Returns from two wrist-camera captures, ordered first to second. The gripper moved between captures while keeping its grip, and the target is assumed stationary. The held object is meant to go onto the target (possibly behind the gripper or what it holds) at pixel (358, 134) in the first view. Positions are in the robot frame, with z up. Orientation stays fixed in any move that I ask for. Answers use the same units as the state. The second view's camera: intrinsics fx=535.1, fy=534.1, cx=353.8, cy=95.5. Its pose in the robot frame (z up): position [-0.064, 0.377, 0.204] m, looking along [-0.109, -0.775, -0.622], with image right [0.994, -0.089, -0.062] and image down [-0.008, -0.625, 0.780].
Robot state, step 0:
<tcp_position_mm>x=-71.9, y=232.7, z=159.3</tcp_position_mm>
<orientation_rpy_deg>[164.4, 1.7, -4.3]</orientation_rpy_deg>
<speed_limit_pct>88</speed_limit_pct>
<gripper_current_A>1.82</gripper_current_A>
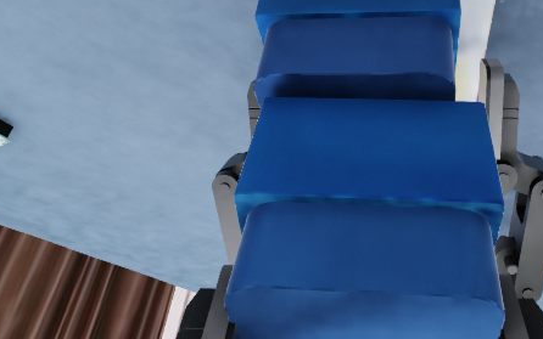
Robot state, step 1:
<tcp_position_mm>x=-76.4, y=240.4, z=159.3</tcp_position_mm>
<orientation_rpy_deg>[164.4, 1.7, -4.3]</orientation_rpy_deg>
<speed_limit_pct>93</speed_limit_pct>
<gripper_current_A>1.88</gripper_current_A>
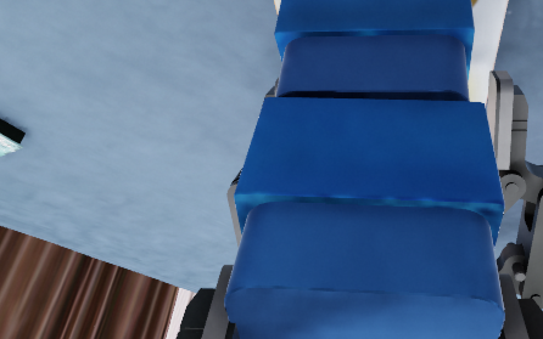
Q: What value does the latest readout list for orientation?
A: [164.4, 1.7, -4.3]
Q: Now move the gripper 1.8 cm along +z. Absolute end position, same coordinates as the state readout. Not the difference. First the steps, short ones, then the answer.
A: Now at x=-76.4, y=240.4, z=159.3
Move by x=0.0, y=0.0, z=18.0
x: -76.4 + 0.0 = -76.4
y: 240.4 + 0.0 = 240.4
z: 159.3 + 18.0 = 177.3
Answer: x=-76.4, y=240.4, z=177.3
